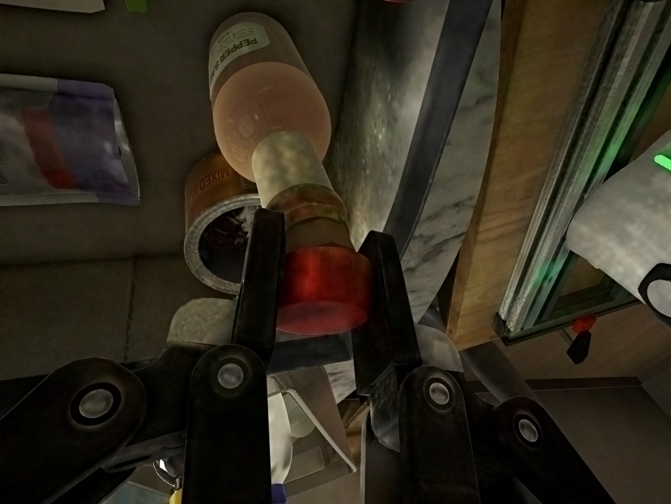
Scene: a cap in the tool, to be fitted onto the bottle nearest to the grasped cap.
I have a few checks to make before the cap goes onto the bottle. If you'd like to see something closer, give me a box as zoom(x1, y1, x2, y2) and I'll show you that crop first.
zoom(220, 190, 380, 350)
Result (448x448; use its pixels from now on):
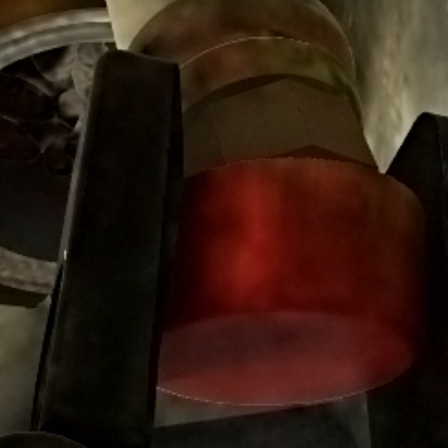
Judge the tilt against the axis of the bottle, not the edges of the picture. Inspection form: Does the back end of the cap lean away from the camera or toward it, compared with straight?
The back end leans 11.3° away from the camera.
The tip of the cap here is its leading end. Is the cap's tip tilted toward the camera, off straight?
Yes.
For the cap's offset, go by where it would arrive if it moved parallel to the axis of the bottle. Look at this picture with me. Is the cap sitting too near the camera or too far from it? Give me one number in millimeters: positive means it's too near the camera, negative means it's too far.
+6.1 mm
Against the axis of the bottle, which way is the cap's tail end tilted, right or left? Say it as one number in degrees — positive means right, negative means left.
-15.7
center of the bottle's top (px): (289, 224)
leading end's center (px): (282, 225)
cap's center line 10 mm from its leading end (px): (283, 327)
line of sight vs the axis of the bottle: 48.9°
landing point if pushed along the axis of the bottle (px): (269, 187)
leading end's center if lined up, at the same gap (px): (303, 262)
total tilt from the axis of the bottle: 19.3°
